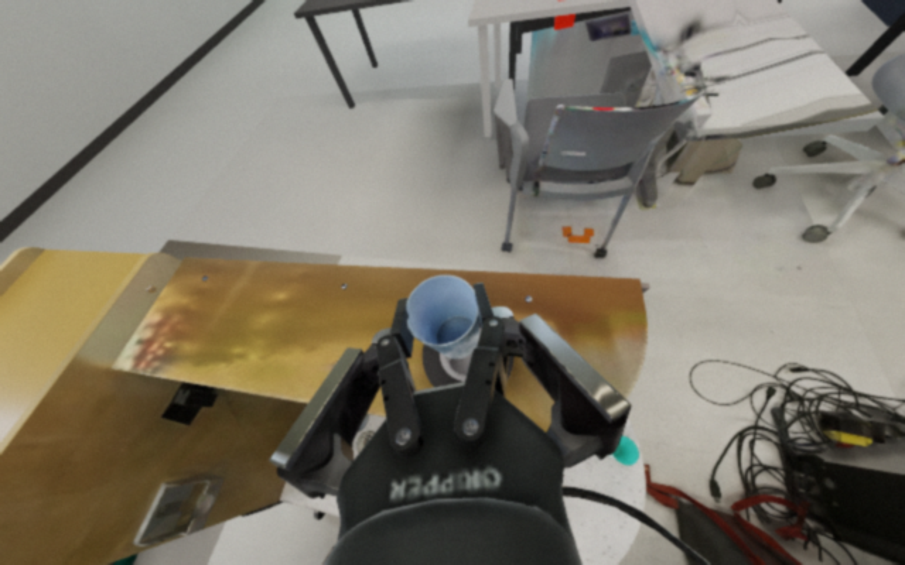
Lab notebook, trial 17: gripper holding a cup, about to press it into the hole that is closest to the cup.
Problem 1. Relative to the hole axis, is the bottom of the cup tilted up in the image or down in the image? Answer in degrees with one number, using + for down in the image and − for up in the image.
+1
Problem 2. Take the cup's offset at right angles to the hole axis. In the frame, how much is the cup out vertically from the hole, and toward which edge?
7 mm, toward the top edge
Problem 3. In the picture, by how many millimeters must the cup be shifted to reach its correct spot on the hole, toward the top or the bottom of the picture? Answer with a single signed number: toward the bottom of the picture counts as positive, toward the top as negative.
+7 mm
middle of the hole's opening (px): (466, 351)
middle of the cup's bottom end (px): (457, 336)
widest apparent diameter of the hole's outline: 45 px
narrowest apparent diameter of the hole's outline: 44 px
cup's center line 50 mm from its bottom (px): (445, 316)
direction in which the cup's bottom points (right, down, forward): [0.18, 0.46, 0.87]
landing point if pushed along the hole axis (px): (462, 344)
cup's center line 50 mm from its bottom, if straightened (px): (447, 317)
